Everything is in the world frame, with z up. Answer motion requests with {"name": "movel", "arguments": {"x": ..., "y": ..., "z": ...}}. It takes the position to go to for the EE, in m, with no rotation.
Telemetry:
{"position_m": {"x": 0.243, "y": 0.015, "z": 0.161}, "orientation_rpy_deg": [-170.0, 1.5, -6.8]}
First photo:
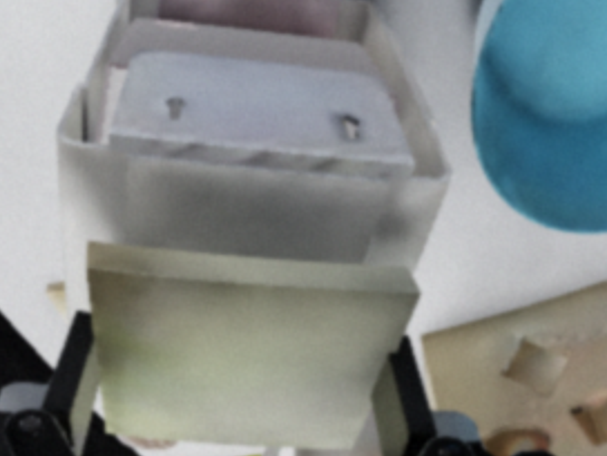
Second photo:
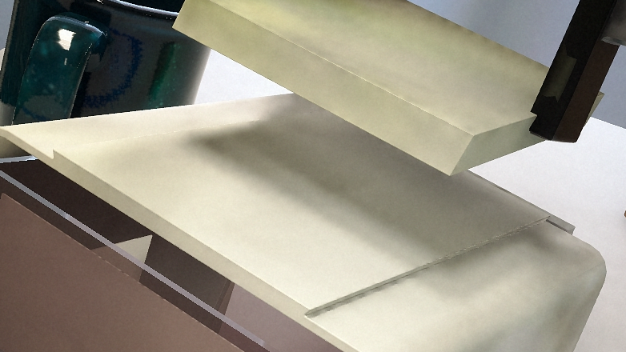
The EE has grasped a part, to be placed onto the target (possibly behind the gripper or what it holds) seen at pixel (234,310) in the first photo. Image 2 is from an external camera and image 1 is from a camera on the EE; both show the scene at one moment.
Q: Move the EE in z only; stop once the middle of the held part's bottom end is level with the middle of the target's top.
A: {"name": "movel", "arguments": {"x": 0.243, "y": 0.015, "z": 0.135}}
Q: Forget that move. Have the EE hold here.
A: {"name": "movel", "arguments": {"x": 0.243, "y": 0.015, "z": 0.161}}
